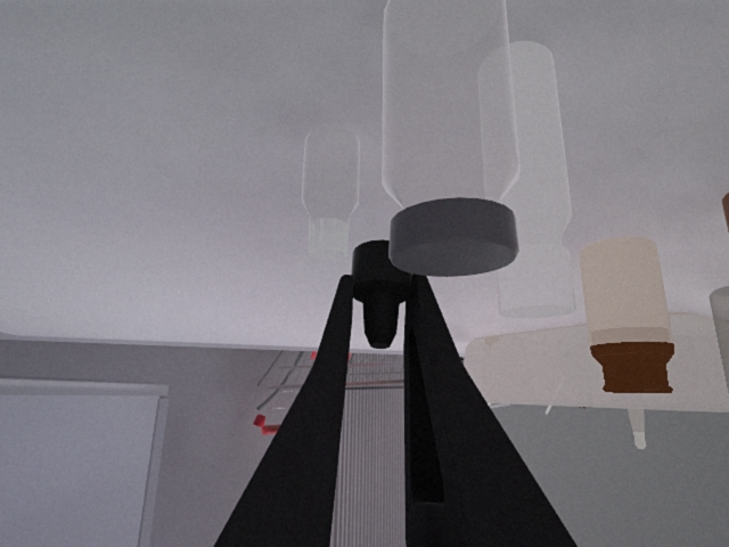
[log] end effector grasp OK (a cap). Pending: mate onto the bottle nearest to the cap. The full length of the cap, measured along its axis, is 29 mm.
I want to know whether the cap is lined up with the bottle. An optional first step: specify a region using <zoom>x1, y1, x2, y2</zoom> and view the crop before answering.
<zoom>270, 160, 520, 410</zoom>
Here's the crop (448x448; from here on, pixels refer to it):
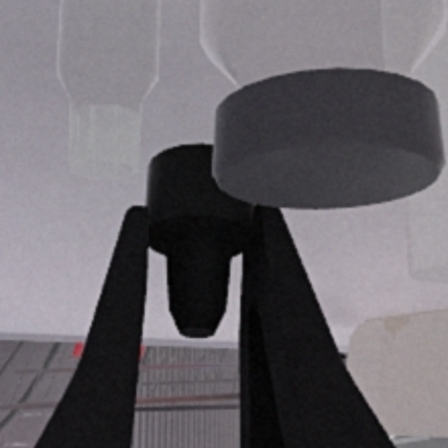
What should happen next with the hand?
Swing the cap's back end 12° away from the camera, pivoting on its leading end. Move the cap 17.3 mm left and 11.8 mm away from the camera. Then push it straight on.
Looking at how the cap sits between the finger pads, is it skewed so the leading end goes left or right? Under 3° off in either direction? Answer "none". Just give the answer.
none
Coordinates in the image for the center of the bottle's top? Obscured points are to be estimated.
(104, 169)
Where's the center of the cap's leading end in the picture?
(200, 170)
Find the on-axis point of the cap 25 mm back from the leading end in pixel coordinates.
(199, 308)
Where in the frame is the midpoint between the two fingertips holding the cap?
(198, 219)
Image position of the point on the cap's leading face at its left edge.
(147, 168)
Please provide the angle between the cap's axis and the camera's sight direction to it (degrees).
60°
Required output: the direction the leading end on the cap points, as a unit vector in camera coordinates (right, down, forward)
[0.02, -0.89, 0.46]
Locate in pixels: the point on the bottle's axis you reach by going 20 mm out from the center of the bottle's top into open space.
(99, 274)
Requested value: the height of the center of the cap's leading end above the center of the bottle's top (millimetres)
3.6 mm
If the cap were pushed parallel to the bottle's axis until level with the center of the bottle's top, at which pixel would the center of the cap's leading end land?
(200, 151)
